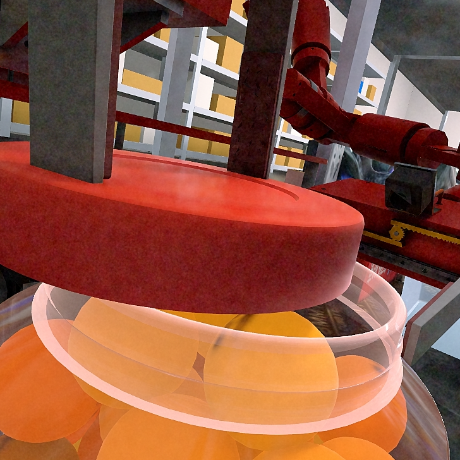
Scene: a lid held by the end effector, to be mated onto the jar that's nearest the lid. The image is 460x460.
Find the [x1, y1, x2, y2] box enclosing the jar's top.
[53, 210, 407, 345]
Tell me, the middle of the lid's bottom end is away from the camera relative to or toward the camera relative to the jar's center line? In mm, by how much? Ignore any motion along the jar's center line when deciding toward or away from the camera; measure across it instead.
away, 1.3 mm
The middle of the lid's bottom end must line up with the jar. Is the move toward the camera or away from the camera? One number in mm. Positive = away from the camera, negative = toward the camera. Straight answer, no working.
-1.3
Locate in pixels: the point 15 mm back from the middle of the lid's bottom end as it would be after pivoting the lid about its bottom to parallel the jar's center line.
(185, 191)
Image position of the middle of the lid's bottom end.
(178, 231)
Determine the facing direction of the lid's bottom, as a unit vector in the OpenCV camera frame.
[-0.19, 0.96, 0.22]
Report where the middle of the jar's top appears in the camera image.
(235, 254)
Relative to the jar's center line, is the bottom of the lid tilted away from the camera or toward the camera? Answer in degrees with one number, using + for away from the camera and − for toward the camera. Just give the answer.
1
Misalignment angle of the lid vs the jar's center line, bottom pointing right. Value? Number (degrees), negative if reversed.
1
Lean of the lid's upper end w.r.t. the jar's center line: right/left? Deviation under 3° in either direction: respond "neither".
neither
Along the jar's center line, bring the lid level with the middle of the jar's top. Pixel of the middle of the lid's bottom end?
(176, 242)
